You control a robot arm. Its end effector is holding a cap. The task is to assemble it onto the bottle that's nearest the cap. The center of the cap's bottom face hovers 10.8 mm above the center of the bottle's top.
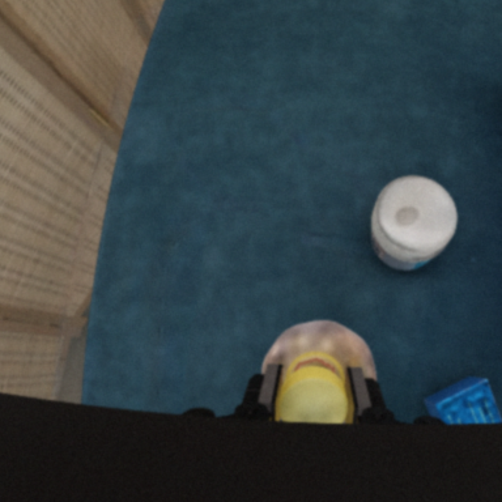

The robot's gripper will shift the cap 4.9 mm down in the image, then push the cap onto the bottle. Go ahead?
No. That move goes the wrong way. Swing the cap's back end 5° left and 21° up in the image, pivoting on its leading end. Move the cap 4.9 mm up in the image. Then guide it straight on.

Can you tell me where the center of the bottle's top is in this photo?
(313, 382)

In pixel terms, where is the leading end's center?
(312, 395)

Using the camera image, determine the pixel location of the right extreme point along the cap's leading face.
(345, 394)

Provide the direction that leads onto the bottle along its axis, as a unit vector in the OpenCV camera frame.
[0.08, 0.09, 0.99]

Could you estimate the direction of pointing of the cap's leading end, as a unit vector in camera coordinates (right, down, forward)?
[0.00, -0.26, 0.96]

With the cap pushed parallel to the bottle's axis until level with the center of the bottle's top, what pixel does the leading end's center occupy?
(314, 393)

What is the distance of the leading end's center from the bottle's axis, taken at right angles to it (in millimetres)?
4.9
